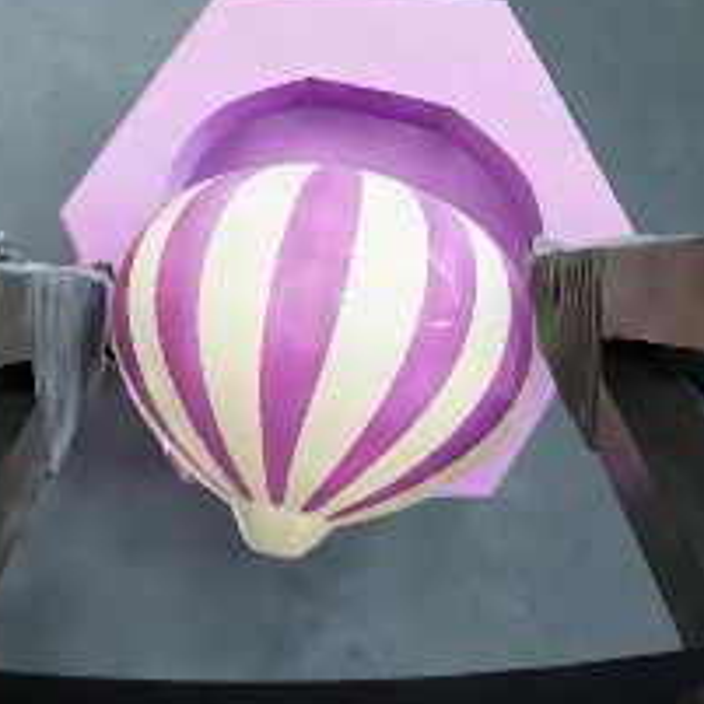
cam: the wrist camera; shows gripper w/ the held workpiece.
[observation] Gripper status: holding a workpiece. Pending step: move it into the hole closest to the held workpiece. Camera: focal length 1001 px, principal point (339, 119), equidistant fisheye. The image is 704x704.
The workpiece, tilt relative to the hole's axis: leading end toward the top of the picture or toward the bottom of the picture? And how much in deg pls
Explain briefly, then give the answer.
Leading end at (320, 351)
30 mm back along its center line: (314, 265)
If it were straight, that would be at (324, 346)
The difference has a component of 82.4 px toward the top of the picture
At about 9.4 px/mm, that's 82.4 / 9.4 = 8.8 mm
Its tail end leans asin(8.8 / 30) = 17° that way, so its leading end points toward the bottom of the picture
Final answer: 17° down

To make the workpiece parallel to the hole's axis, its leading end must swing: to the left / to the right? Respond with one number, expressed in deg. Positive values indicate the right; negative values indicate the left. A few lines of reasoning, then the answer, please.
Leading end at (320, 351)
30 mm back along its center line: (314, 265)
If it were straight, that would be at (324, 346)
The difference has a component of 9.6 px to the left
At about 9.47 px/mm, that's 9.6 / 9.47 = 1.0 mm
Its tail end leans asin(1.0 / 30) = 2° that way, so its leading end points to the right
Final answer: -2

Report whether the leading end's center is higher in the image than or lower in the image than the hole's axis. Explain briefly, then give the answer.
Leading end at (320, 351), hole at (352, 232)
Gap along the axis ≈ 22.1 mm
Pushed straight in, it lands at (319, 353)
Its miss has a component of 121.3 px toward the bottom of the picture
Scale that way ≈ 6.31 px/mm
Offset = 121.3 / 6.31 = 19.2 mm
Final answer: Lower

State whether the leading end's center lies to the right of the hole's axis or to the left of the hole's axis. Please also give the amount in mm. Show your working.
Leading end at (320, 351), hole at (352, 232)
Gap along the axis ≈ 22.1 mm
Pushed straight in, it lands at (319, 353)
Its miss has a component of 33.7 px to the left
Scale that way ≈ 6.36 px/mm
Offset = 33.7 / 6.36 = 5.3 mm
Final answer: 5.3 mm left
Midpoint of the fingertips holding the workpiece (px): (321, 291)
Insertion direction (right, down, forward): [-0.03, 0.24, 0.97]
